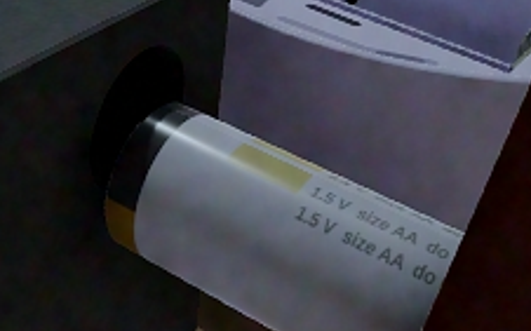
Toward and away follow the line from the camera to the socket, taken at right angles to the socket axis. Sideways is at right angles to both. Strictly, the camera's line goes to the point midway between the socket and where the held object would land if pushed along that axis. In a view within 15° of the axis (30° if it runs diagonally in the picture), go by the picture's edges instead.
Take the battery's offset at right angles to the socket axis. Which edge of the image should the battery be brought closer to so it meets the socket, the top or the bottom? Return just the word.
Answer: top
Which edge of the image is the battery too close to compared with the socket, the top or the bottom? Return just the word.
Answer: bottom
